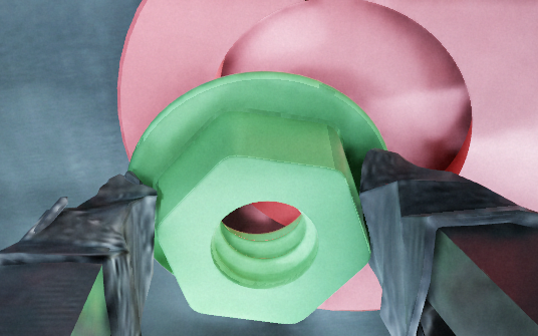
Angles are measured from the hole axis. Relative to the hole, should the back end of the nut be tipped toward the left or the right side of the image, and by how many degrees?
Toward the left side, 14 degrees
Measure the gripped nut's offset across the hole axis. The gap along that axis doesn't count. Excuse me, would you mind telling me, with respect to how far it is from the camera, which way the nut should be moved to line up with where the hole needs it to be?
Nearer the camera
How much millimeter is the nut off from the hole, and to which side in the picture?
7.5 mm to the left
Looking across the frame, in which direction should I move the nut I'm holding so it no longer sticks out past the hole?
To the right.
